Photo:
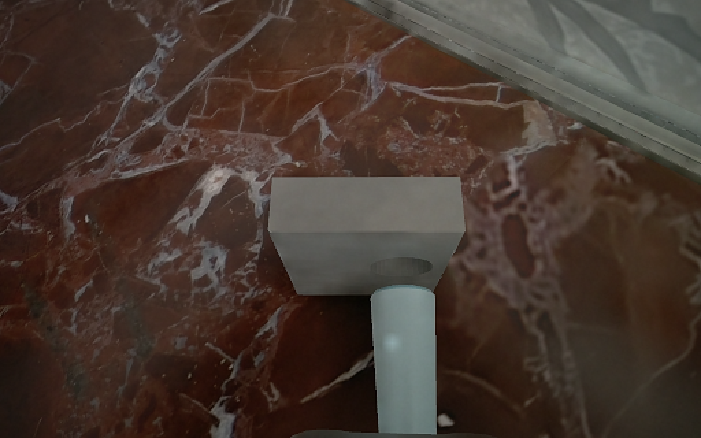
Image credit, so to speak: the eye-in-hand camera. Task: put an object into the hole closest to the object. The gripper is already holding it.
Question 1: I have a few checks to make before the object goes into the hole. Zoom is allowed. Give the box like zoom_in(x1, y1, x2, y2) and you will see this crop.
zoom_in(240, 148, 530, 438)
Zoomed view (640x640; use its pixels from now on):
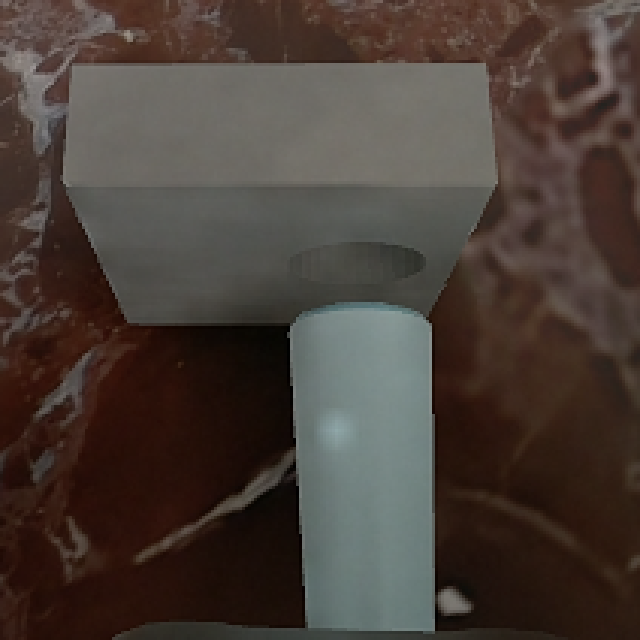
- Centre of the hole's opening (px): (356, 264)
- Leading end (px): (359, 315)
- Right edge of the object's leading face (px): (425, 314)
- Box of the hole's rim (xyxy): [287, 241, 426, 284]
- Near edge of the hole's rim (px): (355, 241)
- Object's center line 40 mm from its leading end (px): (366, 529)
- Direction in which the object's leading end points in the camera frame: [0.01, -0.90, 0.44]

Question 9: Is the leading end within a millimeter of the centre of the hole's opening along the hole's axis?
No
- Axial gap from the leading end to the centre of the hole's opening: 1.26 cm
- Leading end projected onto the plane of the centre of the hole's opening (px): (356, 255)

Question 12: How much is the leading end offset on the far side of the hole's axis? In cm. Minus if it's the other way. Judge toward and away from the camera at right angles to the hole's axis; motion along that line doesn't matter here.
-0.60

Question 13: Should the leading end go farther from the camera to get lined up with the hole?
Yes
